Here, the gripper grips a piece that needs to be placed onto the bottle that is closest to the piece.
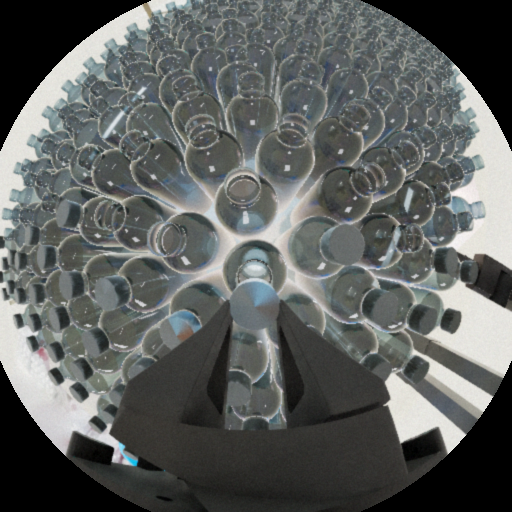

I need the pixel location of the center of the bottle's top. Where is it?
(254, 280)
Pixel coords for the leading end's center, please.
(254, 300)
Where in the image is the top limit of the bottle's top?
(254, 261)
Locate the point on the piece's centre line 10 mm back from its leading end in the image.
(254, 303)
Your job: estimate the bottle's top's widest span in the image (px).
38 px
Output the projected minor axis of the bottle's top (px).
37 px
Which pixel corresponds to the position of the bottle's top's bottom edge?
(254, 299)
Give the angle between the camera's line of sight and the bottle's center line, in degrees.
8 degrees
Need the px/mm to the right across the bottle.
1.6
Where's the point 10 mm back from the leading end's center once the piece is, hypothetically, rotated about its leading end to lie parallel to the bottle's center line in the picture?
(254, 304)
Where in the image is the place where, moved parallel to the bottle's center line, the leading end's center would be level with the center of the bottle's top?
(254, 298)
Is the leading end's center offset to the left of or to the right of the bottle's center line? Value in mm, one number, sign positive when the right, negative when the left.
0
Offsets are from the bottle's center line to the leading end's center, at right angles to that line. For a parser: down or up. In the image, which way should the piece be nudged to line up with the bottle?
up
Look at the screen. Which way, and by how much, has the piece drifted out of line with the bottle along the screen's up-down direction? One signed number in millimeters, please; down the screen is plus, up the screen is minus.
+12 mm
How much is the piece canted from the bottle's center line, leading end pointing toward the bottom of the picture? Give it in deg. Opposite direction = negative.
2
